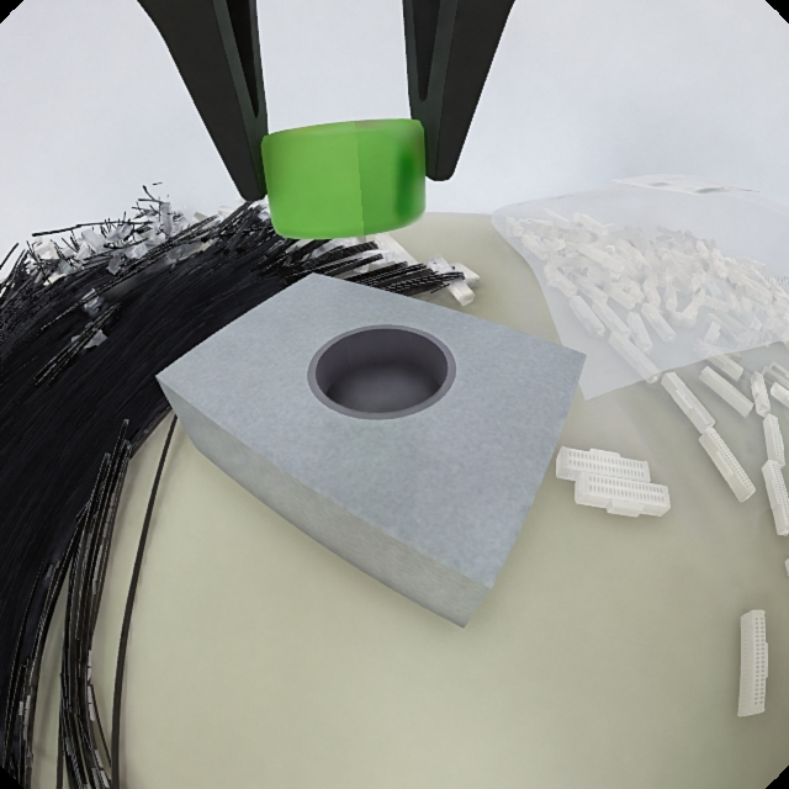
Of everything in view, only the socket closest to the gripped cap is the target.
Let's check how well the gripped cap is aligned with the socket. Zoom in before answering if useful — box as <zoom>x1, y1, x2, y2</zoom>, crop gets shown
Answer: <zoom>50, 0, 540, 490</zoom>
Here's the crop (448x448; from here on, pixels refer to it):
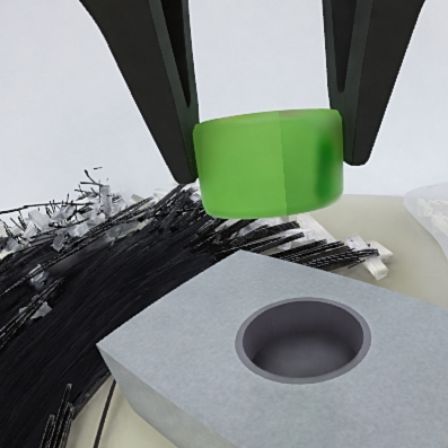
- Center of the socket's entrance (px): (302, 334)
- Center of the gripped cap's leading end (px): (273, 198)
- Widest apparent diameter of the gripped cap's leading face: 140 px
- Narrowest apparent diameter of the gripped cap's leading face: 33 px
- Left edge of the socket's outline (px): (242, 339)
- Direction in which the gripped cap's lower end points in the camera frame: [0.04, 0.75, 0.66]
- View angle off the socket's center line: 52 degrees
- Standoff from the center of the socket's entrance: 34.6 mm
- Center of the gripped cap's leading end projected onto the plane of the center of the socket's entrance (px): (285, 325)
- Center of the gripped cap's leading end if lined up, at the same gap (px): (294, 202)
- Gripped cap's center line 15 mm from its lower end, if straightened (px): (267, 131)

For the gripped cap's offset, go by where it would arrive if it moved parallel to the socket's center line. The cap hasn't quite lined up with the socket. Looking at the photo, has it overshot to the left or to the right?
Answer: It has overshot to the left.

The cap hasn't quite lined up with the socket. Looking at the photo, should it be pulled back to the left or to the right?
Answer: It should be pulled back to the right.

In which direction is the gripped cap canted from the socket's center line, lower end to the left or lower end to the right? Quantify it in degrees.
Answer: Right, 1 degree

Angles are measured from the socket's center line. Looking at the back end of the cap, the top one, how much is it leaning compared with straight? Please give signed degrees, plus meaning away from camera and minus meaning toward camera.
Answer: +2°

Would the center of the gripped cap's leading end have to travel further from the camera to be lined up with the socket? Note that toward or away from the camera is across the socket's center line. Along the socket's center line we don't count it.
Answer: No

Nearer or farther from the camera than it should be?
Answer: farther
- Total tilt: 2 degrees
